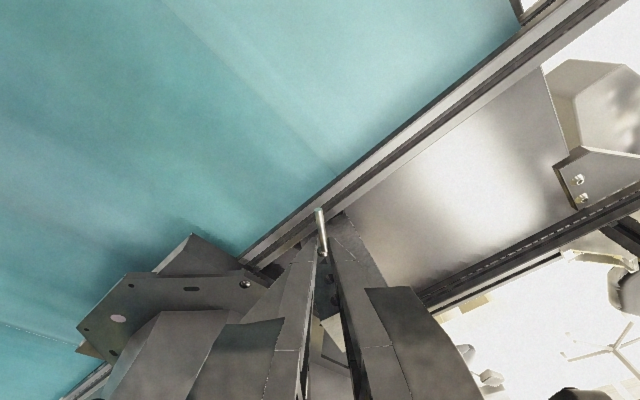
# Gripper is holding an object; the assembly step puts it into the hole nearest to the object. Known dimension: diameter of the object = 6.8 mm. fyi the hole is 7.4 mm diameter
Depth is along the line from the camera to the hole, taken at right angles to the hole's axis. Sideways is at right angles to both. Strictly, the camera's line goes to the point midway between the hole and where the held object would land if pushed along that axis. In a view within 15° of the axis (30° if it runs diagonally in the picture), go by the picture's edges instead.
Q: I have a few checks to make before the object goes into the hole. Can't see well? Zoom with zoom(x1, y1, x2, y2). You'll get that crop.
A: zoom(250, 190, 380, 320)
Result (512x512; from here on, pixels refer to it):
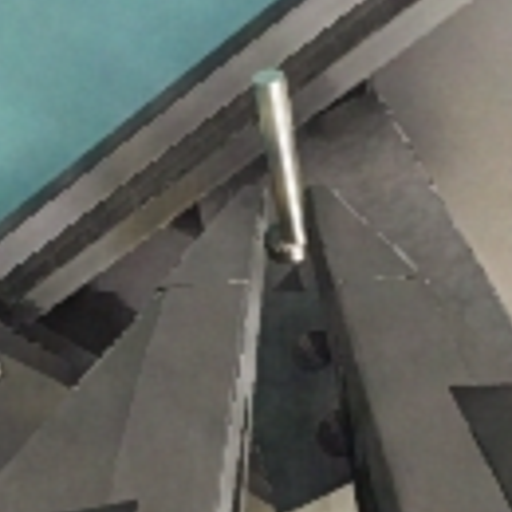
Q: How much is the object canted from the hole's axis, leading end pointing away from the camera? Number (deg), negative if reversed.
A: -3
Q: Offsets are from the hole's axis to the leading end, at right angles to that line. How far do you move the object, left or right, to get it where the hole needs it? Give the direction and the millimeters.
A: 4.3 mm left
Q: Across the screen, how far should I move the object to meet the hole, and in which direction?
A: 4.3 mm to the left
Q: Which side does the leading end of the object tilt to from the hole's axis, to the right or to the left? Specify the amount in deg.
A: left, 15°
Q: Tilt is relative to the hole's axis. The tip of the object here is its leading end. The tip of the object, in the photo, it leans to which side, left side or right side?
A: left
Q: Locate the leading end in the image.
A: [289, 249]
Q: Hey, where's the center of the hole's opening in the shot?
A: [313, 351]
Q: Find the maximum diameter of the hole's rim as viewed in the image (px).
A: 49 px
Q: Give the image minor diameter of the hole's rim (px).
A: 38 px
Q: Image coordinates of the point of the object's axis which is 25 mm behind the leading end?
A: [262, 97]
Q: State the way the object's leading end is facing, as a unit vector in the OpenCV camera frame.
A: [0.14, 0.89, 0.44]
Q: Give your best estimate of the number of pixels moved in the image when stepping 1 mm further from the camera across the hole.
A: 5.2
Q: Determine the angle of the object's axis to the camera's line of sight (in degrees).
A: 52°
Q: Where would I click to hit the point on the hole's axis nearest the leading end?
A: [260, 261]
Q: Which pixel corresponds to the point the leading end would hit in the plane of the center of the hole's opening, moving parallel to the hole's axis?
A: [340, 340]
